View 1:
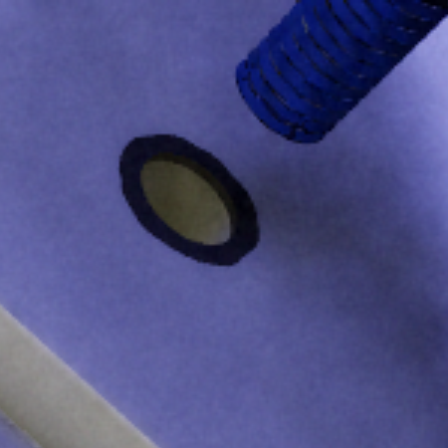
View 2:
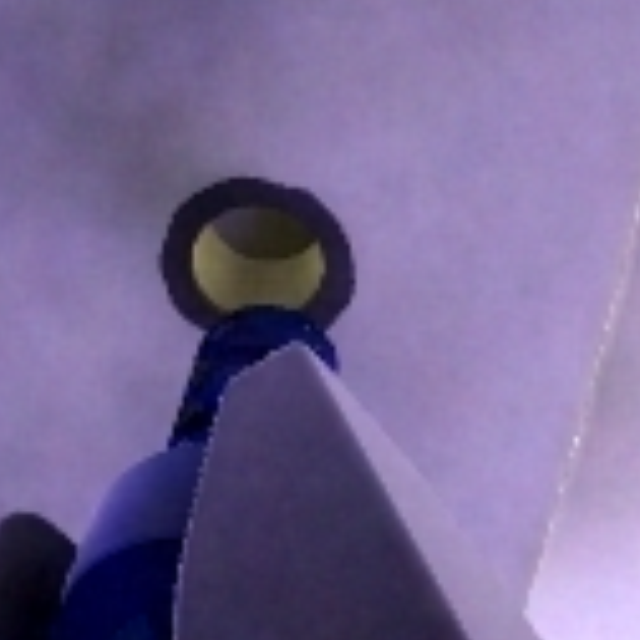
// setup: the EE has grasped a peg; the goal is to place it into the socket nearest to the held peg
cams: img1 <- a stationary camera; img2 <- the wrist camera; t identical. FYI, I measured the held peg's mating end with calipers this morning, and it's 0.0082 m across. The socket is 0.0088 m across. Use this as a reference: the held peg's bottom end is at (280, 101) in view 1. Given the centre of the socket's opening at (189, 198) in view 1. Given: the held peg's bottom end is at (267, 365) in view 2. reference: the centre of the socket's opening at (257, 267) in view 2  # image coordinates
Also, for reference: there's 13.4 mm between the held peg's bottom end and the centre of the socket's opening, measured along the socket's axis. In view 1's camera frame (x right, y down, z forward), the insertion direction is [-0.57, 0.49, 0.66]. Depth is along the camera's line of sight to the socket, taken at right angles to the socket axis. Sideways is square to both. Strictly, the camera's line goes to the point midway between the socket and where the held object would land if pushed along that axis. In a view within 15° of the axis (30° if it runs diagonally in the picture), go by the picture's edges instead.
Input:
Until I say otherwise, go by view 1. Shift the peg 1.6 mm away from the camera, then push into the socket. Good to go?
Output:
Not yet. Swing the peg's rear end 3 degrees left, pivoting on its leading end. Then make that move, and guide it straight in.
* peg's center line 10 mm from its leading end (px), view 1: (365, 15)
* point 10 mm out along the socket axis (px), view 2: (244, 339)
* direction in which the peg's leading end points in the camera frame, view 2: [0.13, -0.46, 0.88]
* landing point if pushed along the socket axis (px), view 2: (282, 264)
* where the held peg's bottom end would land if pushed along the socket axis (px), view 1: (185, 211)
